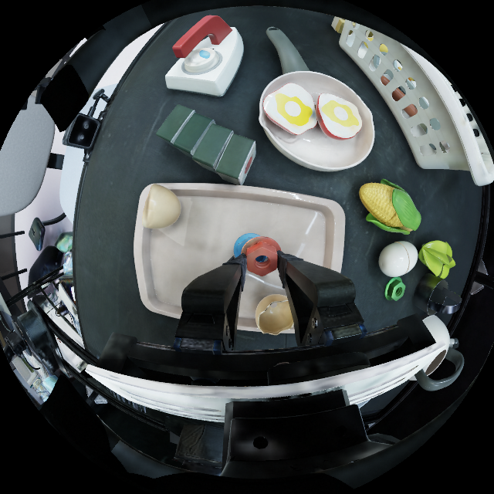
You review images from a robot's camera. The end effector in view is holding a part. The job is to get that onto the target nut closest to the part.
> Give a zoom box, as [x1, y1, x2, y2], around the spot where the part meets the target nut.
[210, 210, 310, 310]
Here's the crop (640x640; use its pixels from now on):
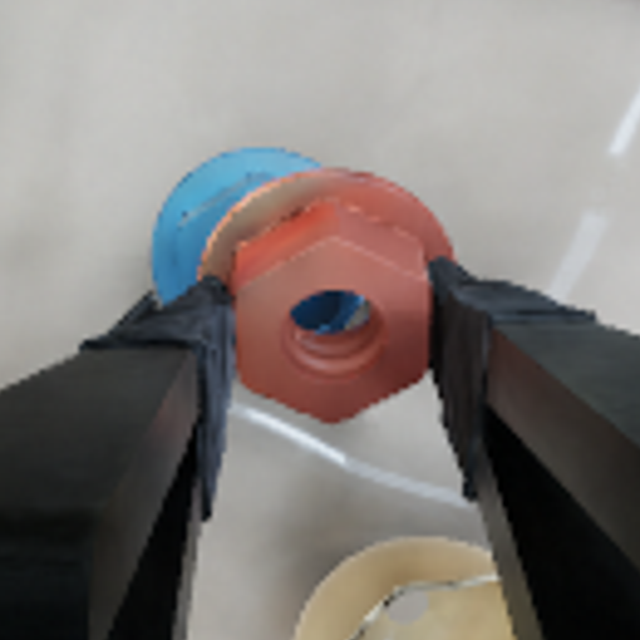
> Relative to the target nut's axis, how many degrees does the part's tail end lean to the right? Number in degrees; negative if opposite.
2
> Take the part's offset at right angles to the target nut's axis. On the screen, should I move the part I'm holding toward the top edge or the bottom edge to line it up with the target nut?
bottom
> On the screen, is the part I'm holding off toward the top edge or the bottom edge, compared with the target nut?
top
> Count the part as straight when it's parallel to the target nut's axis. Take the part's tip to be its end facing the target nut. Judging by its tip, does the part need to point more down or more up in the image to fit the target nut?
down
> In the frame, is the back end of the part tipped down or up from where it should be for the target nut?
down
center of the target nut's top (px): [258, 273]
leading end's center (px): [327, 285]
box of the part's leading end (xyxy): [198, 165, 456, 393]
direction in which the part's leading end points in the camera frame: [0.02, -0.44, 0.90]
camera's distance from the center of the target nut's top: 16.9 cm
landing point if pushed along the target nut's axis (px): [324, 263]
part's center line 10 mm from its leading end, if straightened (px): [330, 303]
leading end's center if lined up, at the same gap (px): [255, 297]
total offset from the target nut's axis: 10 mm
